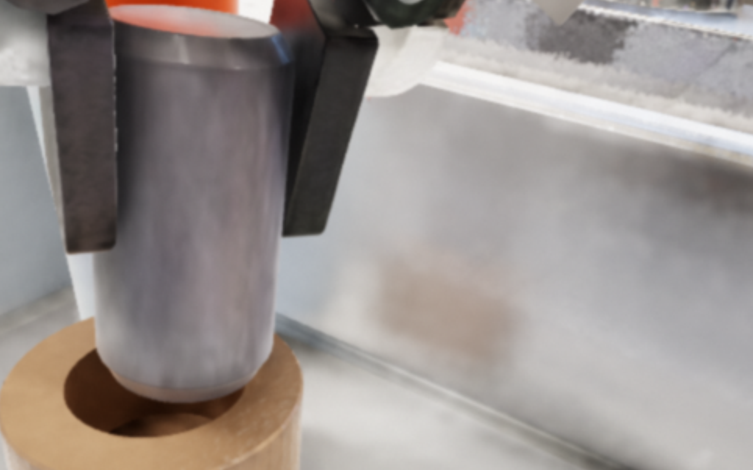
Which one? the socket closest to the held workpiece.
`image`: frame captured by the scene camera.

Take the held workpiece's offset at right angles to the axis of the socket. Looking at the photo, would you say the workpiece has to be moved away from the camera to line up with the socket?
No
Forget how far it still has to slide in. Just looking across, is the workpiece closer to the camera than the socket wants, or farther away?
farther away
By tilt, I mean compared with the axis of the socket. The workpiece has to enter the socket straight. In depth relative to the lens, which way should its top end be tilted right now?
Toward the lens
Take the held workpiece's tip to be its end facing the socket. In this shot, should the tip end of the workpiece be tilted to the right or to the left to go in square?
It should be tilted to the right.
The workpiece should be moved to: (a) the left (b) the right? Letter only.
a
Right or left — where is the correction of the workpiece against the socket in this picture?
Left
